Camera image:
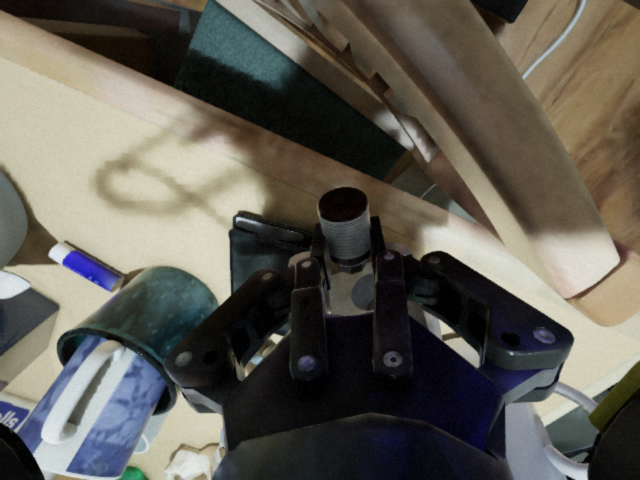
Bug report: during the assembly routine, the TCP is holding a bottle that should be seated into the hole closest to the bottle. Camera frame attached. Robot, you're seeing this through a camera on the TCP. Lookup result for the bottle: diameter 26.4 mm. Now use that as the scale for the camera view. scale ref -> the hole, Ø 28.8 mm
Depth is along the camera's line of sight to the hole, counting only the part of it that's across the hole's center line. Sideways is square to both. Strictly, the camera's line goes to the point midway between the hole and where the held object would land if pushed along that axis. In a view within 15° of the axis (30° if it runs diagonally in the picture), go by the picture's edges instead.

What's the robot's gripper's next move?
Tilt the bottle's rear end 17 degrees left, pivoting on its leading end. Then push it straight in.
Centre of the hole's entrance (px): (371,291)
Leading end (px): (352,263)
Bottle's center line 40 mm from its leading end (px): (343,210)
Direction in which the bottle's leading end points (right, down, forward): [0.18, 0.73, 0.66]
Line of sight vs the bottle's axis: 44 degrees
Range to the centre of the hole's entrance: 21.8 cm
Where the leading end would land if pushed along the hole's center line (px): (370,290)
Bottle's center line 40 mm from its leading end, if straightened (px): (322,220)
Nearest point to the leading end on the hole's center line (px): (352,263)
